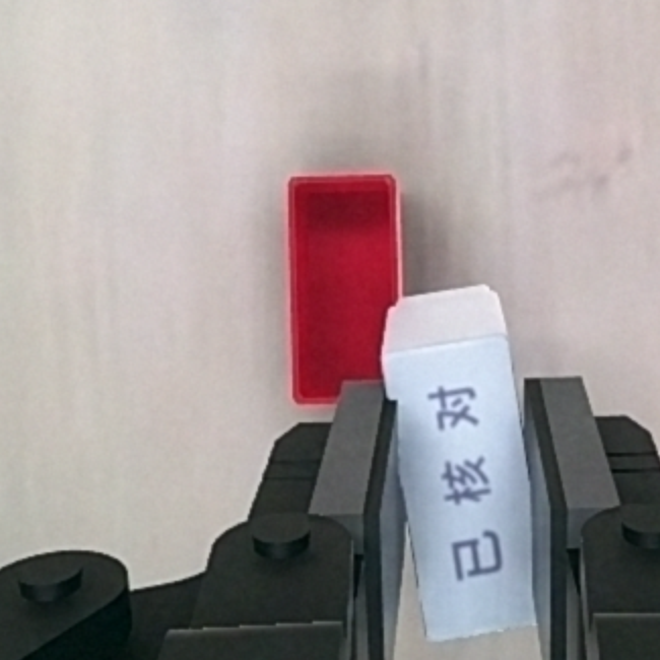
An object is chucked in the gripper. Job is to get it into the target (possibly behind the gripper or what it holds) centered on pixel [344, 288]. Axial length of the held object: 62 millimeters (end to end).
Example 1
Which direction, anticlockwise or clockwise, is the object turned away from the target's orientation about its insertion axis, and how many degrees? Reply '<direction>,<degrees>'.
anticlockwise,7
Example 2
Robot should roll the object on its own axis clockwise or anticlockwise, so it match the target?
clockwise
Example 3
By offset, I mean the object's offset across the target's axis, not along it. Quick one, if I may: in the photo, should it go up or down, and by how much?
Up, 17.3 mm
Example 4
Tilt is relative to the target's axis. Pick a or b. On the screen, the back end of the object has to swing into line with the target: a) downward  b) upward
b
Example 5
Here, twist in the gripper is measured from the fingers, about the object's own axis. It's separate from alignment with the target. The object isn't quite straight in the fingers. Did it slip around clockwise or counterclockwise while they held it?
It slipped around counterclockwise, 8 degrees.
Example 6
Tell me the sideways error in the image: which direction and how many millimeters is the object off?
Right, 18.6 mm
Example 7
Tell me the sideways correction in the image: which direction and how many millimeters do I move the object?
Left, 18.6 mm
